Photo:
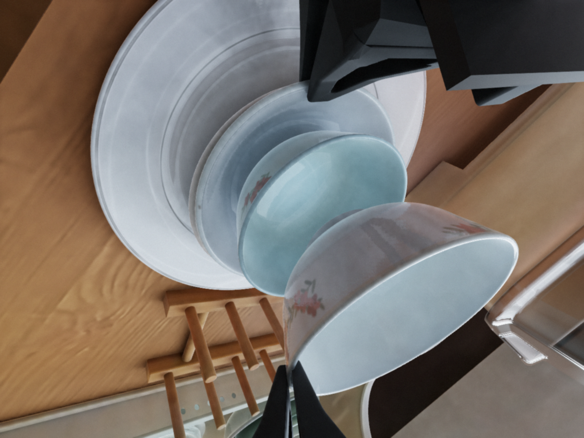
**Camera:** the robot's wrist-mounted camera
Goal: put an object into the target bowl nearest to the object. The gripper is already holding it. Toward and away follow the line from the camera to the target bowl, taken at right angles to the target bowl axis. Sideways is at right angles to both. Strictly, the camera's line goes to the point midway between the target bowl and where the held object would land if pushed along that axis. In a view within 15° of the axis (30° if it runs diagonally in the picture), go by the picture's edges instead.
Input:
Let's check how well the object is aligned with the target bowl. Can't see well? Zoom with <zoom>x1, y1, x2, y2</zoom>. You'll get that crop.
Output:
<zoom>180, 60, 500, 380</zoom>
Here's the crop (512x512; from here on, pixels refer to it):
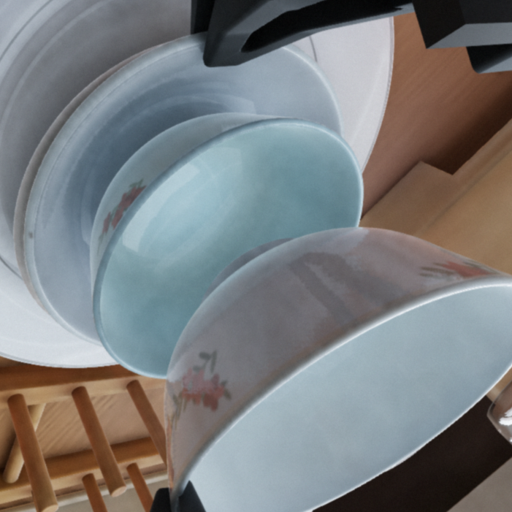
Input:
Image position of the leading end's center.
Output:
(262, 292)
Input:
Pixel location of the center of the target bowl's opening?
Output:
(240, 266)
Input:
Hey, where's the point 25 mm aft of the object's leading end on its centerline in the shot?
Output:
(299, 344)
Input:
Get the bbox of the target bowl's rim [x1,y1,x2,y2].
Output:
[101, 126, 359, 370]
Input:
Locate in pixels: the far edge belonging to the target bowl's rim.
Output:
(288, 320)
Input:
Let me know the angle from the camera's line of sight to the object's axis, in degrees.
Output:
57
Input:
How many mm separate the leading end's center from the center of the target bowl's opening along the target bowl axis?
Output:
11.7 mm
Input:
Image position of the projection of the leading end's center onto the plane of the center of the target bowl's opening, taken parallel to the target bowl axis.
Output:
(245, 272)
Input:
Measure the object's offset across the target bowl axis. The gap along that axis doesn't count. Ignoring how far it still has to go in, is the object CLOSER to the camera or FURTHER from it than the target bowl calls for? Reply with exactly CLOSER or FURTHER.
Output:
FURTHER
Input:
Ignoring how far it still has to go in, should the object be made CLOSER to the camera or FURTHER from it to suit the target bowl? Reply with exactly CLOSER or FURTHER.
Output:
CLOSER
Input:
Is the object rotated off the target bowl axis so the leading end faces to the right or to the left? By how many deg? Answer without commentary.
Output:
5° right
